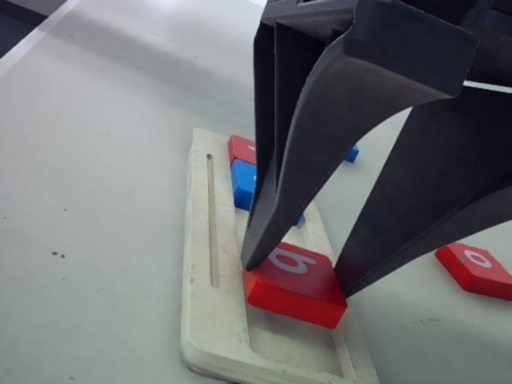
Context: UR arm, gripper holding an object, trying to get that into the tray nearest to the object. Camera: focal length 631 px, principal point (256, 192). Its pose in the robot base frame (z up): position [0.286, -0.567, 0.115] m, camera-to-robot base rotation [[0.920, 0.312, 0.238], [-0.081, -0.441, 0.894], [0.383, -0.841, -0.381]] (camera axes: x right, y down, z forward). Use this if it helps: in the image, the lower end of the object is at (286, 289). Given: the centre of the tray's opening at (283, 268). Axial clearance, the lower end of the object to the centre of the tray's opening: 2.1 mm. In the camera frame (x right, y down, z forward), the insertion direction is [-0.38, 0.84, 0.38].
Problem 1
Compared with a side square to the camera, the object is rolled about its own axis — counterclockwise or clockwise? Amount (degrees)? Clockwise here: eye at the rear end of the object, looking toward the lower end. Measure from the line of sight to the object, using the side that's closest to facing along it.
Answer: counterclockwise, 22.4 degrees
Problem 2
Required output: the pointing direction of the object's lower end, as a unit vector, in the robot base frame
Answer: [0.00, -0.01, -1.00]
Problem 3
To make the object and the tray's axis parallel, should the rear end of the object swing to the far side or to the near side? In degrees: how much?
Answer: near side, 0.7 degrees
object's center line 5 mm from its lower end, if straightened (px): (292, 278)
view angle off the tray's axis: 62.4 degrees
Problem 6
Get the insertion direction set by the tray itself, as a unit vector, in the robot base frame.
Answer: [0.00, 0.00, -1.00]
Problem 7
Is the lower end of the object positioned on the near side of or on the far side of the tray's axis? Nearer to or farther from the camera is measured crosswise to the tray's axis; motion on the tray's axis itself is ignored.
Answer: near side
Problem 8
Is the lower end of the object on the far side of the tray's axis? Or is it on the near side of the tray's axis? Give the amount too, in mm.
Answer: near side, 16.6 mm
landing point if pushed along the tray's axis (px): (283, 294)
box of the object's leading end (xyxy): [239, 251, 337, 331]
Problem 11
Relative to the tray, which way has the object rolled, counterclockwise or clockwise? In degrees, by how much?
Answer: counterclockwise, 0.6 degrees
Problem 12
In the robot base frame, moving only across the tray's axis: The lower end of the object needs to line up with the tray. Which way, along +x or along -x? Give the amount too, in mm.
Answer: +x, 2.2 mm
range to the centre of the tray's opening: 23.1 cm
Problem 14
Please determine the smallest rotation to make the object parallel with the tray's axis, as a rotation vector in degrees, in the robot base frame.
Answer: [1, 0, 0]
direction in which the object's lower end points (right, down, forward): [-0.39, 0.84, 0.37]
